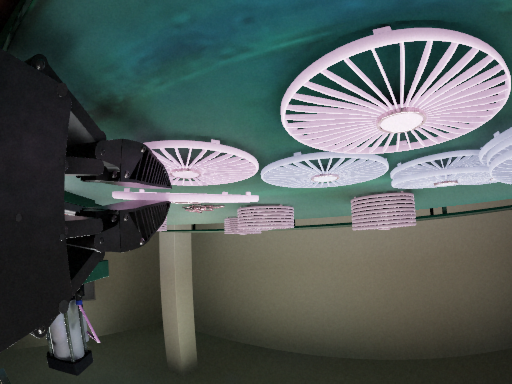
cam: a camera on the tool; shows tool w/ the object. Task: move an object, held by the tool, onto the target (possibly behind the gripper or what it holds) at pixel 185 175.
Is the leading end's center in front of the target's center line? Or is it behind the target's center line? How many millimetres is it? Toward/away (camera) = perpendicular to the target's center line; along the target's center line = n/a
Can't tell exactly from this view: probably between 2.0 mm in front and 16.0 mm behind. A closer look or another angle would help.
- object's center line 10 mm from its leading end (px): [185, 200]
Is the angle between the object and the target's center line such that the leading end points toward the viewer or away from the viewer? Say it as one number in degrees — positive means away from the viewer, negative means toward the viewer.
-9.7
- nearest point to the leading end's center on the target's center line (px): [184, 189]
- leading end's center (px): [185, 190]
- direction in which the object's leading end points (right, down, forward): [0.03, -1.00, 0.01]
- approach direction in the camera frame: [-0.02, -0.99, 0.17]
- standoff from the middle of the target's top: 14.3 mm
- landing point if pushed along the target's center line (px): [186, 176]
